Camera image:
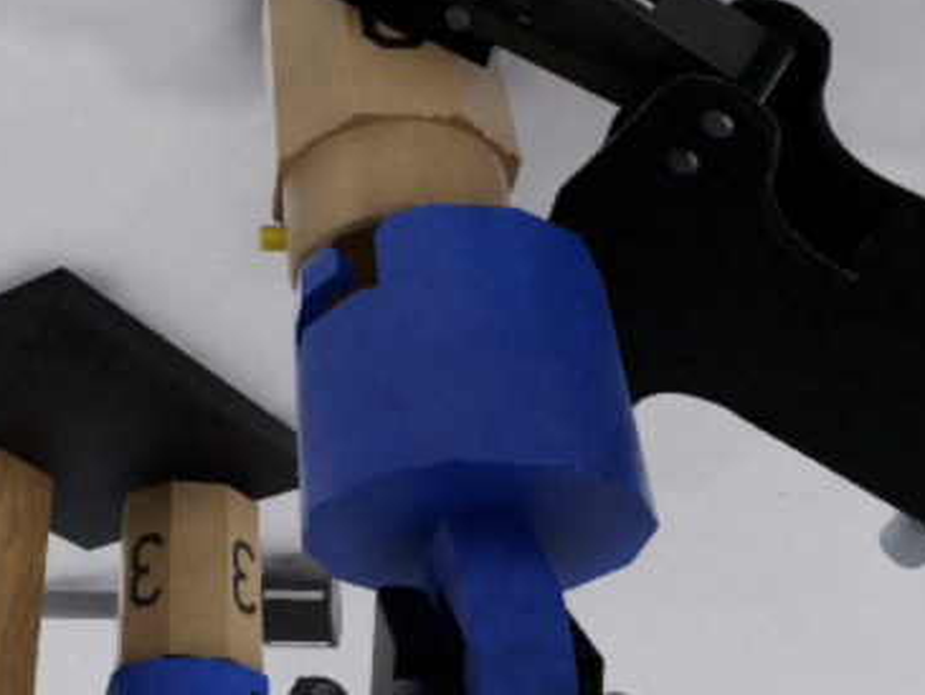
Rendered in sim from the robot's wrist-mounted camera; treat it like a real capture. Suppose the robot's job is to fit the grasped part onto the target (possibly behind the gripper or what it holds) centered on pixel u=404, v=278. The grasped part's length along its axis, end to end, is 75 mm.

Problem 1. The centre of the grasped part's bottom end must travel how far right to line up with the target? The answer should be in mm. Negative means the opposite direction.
-6.0

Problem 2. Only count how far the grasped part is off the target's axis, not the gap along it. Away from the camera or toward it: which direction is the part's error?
Toward the camera.

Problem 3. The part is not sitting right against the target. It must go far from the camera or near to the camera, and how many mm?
Far from the camera, by 1.9 mm.

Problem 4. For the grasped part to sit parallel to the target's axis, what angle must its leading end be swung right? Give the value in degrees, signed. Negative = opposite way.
-1

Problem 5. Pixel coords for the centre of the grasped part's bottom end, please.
[443, 292]

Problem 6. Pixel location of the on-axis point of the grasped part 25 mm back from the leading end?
[462, 434]

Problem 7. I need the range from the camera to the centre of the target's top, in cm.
21.6 cm

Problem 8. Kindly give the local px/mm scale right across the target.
6.0

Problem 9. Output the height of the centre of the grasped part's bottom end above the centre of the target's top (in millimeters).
4.6

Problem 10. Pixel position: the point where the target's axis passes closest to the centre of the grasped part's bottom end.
[407, 302]

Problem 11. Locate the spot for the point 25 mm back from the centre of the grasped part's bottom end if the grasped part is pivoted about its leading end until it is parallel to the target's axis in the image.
[464, 434]

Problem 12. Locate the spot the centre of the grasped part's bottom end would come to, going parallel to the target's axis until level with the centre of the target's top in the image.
[440, 268]
